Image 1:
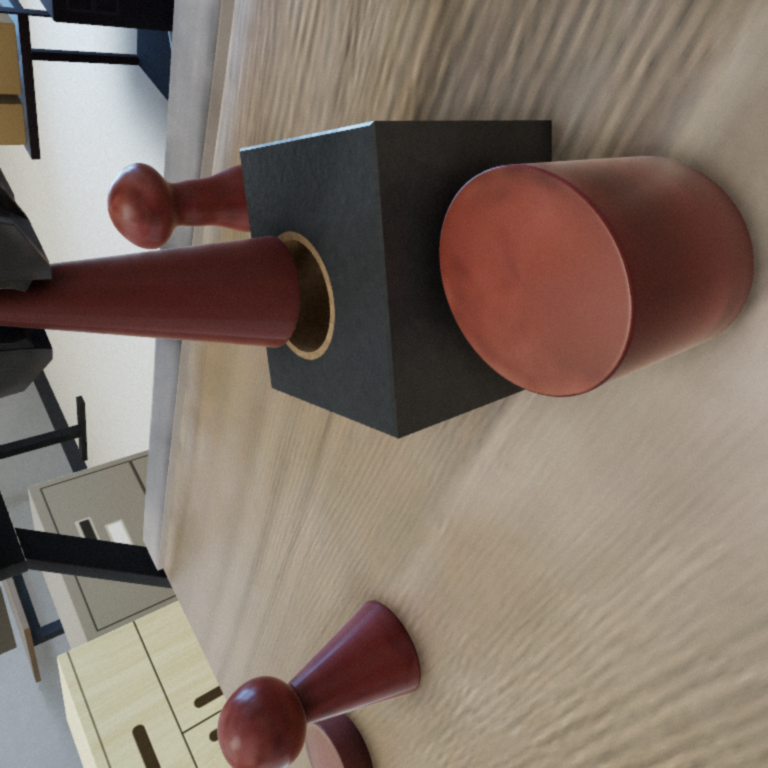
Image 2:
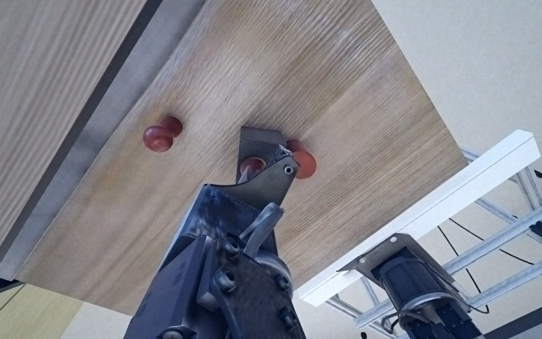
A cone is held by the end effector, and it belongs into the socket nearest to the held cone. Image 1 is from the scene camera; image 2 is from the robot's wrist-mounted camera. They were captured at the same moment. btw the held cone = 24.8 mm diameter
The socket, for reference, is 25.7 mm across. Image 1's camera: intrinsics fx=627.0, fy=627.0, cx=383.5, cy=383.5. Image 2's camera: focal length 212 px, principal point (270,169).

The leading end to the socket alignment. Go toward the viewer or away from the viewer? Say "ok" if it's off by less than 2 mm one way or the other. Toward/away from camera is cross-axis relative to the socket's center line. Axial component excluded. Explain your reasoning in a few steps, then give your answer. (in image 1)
Image 1: leading end at (273,292), socket at (297,297)
Image 2: leading end at (251,169), socket at (254,168)
Let g be the gap along the axis, d the offset away from image 1's camera, and s the offset downward in image 1
s ≈ -2.0 mm
In image 1 it looks 5.3 mm out along the axis: 0.87 g + 0.5 d = 5.3
In image 2 it looks -3.0 mm across the axis (right is positive): -1.0 d - 0.02 s = -3.0
Solving: g = 4.3 mm, d = 3.0 mm
=> Toward

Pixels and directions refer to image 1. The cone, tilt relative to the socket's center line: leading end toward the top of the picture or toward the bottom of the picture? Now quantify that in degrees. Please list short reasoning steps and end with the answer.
Leading end at (273,292)
50 mm back along its center line: (21,297)
If it were straight, that would be at (28,337)
The difference has a component of 40.0 px toward the top of the picture
At about 5.73 px/mm, that's 40.0 / 5.73 = 7.0 mm
Its tail end leans asin(7.0 / 50) = 8° that way, so its leading end points toward the bottom of the picture
=> 8° down

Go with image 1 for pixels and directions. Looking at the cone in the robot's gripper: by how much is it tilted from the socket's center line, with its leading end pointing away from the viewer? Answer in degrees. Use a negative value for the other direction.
+1

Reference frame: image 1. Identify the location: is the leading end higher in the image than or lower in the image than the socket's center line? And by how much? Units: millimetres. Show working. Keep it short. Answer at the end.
Leading end at (273,292), socket at (297,297)
Gap along the axis ≈ 4.4 mm
Pushed straight in, it lands at (289,289)
Its miss has a component of 9.0 px toward the top of the picture
Scale that way ≈ 4.44 px/mm
Offset = 9.0 / 4.44 = 2.0 mm
=> 2.0 mm higher

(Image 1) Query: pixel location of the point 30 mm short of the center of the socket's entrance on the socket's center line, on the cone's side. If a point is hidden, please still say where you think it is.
(168,321)

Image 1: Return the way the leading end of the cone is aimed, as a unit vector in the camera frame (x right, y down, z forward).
[0.79, -0.11, 0.61]

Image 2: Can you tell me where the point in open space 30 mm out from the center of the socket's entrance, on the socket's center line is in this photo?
(255,182)

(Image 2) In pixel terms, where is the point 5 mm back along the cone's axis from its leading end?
(251,170)

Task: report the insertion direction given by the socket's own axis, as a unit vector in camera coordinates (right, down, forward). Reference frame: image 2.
[-0.10, -0.46, 0.88]

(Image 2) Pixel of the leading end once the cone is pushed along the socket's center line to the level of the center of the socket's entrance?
(251,167)

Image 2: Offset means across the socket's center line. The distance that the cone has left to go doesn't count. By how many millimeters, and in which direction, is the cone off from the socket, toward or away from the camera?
2.0 mm toward the camera

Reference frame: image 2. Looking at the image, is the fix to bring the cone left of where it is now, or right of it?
The fix is to bring it right.

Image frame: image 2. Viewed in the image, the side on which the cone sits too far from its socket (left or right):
Left
